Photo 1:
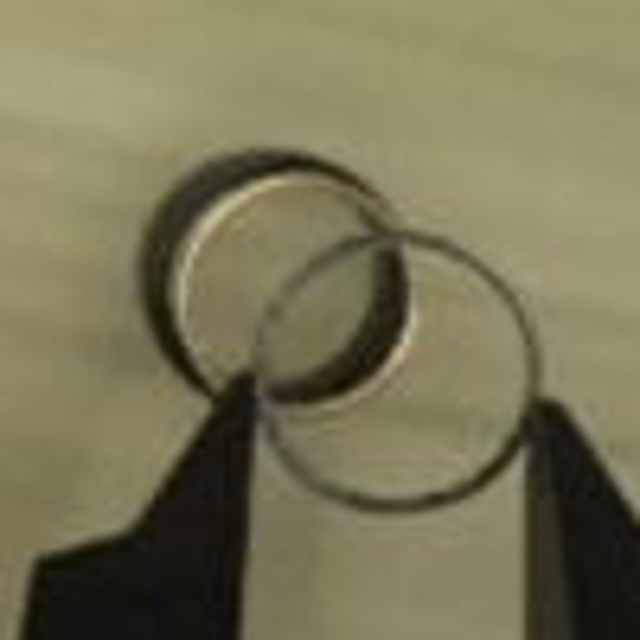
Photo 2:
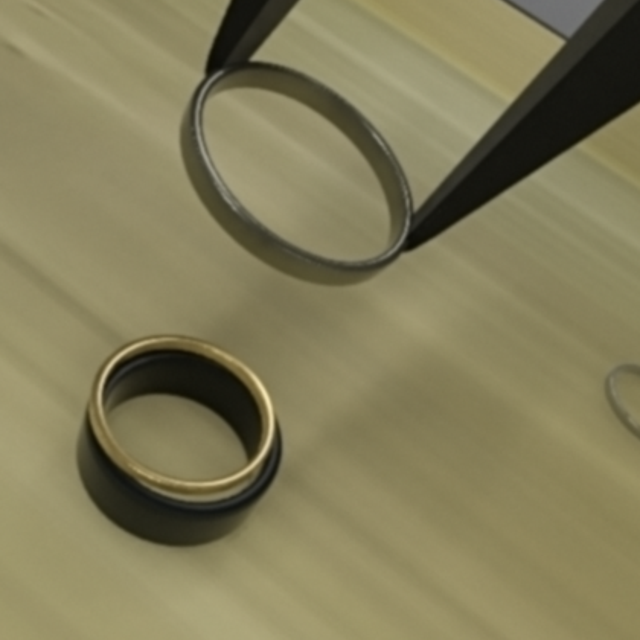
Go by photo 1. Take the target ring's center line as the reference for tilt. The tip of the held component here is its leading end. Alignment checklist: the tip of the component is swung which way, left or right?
right
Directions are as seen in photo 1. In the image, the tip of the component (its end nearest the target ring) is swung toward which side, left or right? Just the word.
right
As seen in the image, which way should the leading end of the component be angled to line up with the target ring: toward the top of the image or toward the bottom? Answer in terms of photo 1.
top
